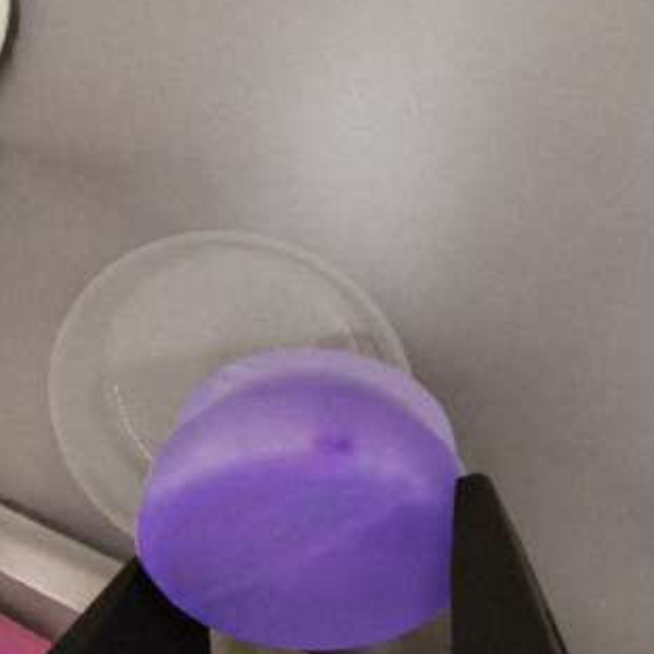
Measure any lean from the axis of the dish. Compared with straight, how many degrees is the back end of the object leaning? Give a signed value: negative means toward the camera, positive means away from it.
+18°
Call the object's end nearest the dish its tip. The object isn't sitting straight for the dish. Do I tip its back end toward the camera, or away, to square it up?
Toward
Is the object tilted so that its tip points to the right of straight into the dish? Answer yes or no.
no
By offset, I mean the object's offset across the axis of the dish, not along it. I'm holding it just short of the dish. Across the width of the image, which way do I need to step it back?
To the left.
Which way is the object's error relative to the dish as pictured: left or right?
Right
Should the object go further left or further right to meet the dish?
left
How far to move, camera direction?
7 mm away from the camera.
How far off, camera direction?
7 mm too close to the camera.
